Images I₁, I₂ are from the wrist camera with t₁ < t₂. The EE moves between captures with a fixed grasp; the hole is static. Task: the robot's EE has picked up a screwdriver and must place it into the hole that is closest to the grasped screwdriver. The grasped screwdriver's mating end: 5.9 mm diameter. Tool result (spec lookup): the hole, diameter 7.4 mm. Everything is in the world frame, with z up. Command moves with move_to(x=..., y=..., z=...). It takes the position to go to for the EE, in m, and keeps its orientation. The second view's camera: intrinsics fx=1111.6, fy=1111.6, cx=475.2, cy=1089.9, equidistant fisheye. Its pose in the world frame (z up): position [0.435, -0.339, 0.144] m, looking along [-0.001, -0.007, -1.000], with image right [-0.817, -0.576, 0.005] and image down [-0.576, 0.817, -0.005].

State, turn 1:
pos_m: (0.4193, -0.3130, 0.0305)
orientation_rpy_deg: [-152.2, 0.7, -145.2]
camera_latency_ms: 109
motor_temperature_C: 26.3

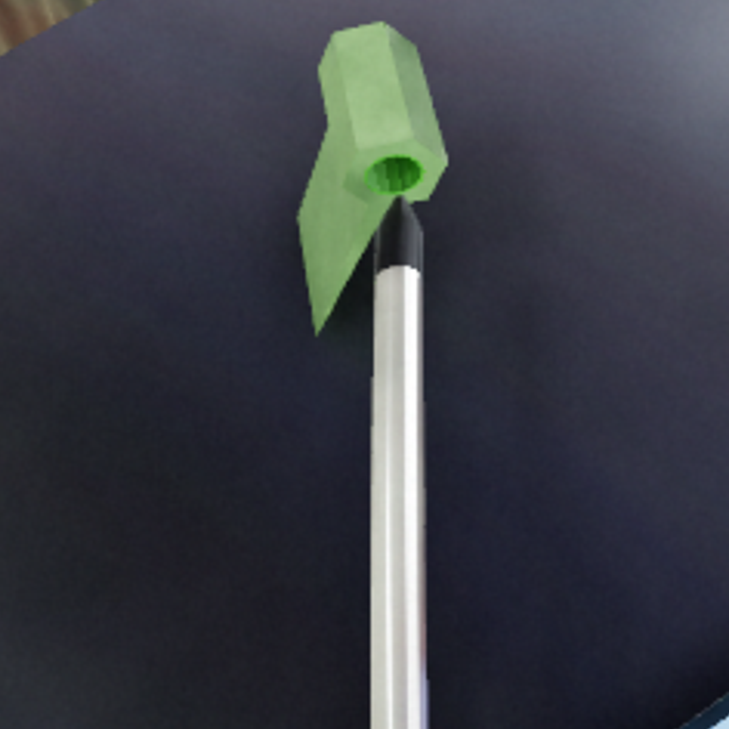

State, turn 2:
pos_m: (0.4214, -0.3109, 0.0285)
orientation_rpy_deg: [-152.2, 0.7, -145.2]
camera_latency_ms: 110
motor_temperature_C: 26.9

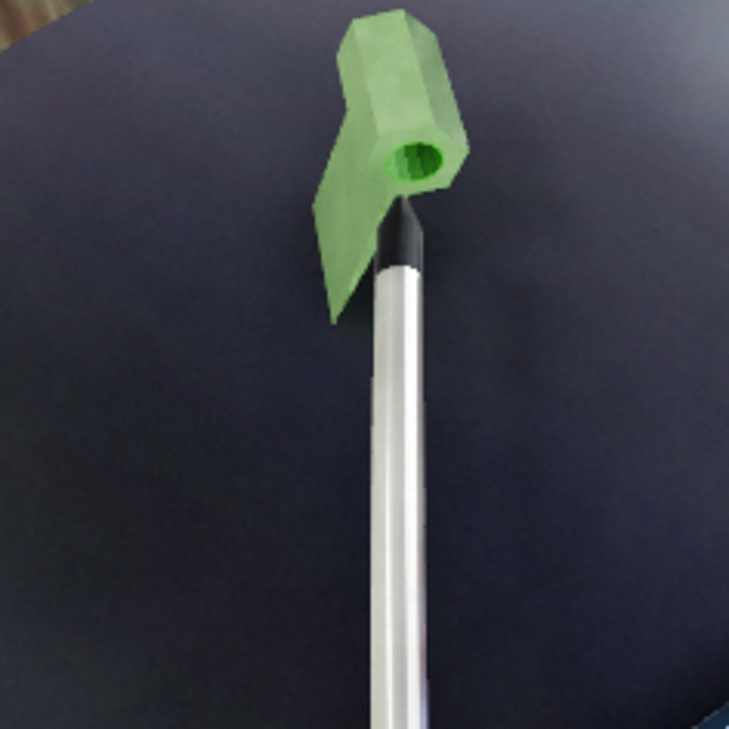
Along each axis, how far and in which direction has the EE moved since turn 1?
(0.0021, 0.0021, -0.0020)
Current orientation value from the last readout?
[-152.2, 0.7, -145.2]
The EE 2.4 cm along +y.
move_to(x=0.4214, y=-0.2869, z=0.0285)
